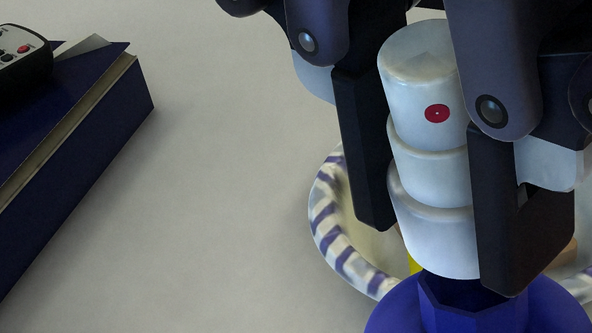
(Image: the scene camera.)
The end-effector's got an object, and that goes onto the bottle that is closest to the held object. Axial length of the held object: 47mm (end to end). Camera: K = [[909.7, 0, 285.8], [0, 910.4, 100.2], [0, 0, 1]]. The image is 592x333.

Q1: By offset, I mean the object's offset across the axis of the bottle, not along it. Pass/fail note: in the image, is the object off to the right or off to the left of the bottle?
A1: Off to the right
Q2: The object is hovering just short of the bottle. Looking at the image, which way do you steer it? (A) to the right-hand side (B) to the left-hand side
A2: B
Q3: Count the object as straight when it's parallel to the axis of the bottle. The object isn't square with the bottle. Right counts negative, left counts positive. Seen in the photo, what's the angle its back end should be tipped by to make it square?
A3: -6.2°
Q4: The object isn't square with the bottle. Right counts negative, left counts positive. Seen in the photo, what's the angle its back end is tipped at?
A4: 6.2°
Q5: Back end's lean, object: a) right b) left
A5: b
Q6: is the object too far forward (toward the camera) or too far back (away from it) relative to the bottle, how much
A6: too far back, 1.6 mm
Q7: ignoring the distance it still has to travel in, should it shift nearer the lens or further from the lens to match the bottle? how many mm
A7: nearer the lens, 1.6 mm
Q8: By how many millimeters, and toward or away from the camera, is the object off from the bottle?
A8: 1.6 mm away from the camera.
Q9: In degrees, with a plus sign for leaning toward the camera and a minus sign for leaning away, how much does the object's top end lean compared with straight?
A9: +6.6°
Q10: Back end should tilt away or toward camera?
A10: away
